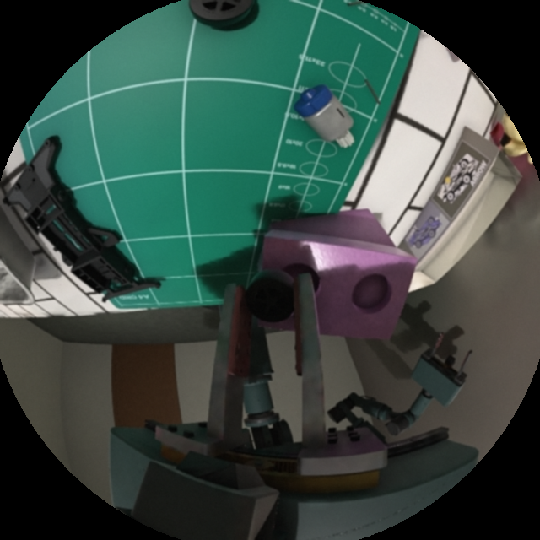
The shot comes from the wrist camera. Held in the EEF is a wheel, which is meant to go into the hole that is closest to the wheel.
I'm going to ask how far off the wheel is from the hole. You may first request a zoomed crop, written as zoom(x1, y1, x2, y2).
zoom(190, 210, 350, 370)
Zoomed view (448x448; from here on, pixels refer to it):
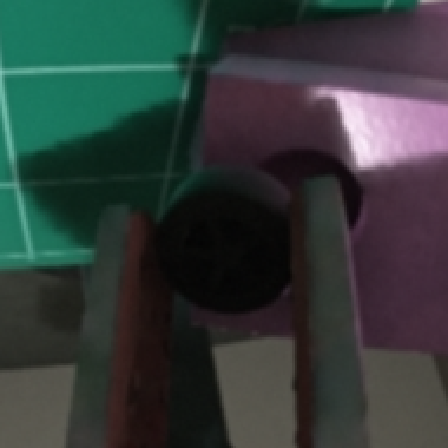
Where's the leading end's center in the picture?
[235, 225]
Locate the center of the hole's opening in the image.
[300, 211]
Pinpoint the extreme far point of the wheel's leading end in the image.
[225, 280]
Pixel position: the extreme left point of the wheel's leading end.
[169, 211]
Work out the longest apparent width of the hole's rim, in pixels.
130 px
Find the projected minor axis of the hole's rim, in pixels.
119 px
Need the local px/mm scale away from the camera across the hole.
4.6
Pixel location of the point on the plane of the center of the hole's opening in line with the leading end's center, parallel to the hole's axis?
[245, 195]
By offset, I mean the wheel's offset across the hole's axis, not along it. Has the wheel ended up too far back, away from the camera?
No
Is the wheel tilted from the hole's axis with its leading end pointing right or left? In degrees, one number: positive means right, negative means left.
0
